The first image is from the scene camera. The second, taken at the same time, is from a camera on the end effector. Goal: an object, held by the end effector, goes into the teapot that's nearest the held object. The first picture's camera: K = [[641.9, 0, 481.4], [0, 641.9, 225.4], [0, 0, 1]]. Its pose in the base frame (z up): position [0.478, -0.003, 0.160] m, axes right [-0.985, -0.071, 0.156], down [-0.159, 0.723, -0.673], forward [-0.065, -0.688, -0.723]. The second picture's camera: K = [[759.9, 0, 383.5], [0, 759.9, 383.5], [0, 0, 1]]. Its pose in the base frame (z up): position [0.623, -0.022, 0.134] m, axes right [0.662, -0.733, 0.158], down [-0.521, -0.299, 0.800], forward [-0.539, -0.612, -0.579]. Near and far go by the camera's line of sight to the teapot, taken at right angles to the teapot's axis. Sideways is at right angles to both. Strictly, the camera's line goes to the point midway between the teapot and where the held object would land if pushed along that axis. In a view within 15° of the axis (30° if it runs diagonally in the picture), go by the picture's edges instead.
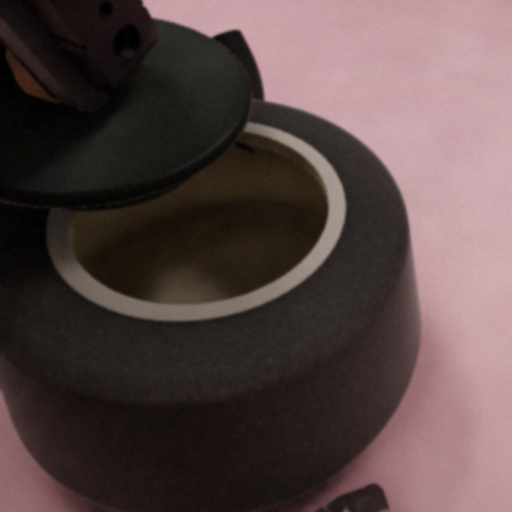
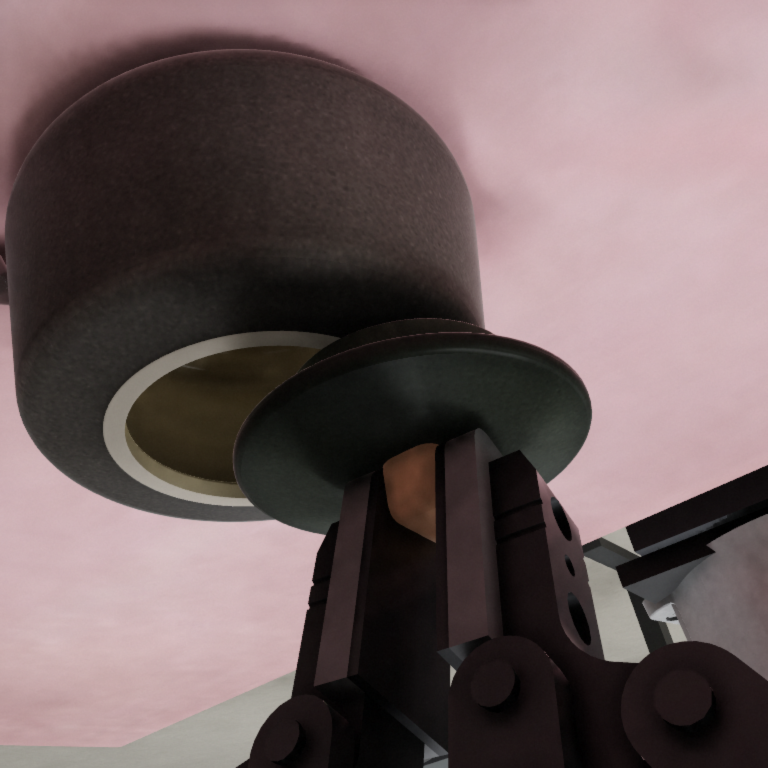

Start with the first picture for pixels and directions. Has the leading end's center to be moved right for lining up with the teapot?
Yes
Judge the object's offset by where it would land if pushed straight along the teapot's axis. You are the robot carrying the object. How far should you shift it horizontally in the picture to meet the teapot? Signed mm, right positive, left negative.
+14.0 mm
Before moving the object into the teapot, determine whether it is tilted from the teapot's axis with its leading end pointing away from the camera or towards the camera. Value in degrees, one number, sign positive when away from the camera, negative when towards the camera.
1
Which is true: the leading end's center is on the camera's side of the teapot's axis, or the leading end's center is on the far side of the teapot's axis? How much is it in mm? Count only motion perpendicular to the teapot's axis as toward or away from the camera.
Far side, 23.0 mm
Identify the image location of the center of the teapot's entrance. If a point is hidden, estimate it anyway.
(205, 205)
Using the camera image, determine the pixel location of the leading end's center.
(112, 141)
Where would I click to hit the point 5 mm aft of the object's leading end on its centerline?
(106, 124)
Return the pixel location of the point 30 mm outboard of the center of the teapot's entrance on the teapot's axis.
(178, 87)
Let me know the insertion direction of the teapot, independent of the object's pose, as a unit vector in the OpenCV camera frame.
[-0.16, 0.67, 0.72]
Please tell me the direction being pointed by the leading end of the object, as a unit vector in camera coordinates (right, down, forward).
[-0.17, 0.66, 0.73]
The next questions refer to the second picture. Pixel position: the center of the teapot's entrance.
(268, 433)
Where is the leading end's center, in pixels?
(403, 395)
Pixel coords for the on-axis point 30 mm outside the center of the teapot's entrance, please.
(280, 586)
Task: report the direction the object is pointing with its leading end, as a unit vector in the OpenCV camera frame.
[-0.14, -0.80, 0.58]
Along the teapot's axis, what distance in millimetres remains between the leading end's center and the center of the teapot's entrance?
2.4 mm
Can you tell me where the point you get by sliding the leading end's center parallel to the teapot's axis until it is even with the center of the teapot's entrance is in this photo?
(401, 385)
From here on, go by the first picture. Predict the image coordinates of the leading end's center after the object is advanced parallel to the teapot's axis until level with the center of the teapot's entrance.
(114, 150)
